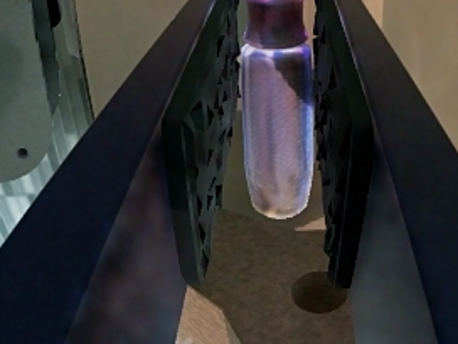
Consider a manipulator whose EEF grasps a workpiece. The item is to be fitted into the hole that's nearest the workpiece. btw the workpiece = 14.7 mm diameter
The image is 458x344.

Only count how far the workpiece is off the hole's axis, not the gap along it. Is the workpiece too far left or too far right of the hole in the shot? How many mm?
Left, 9.1 mm
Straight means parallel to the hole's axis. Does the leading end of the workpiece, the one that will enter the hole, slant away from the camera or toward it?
toward
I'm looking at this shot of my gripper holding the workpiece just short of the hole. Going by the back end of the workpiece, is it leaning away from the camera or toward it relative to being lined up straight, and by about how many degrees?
Away from the camera, 7°
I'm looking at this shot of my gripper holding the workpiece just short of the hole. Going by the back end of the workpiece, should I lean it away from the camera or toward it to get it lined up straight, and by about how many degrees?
Toward the camera, 7°
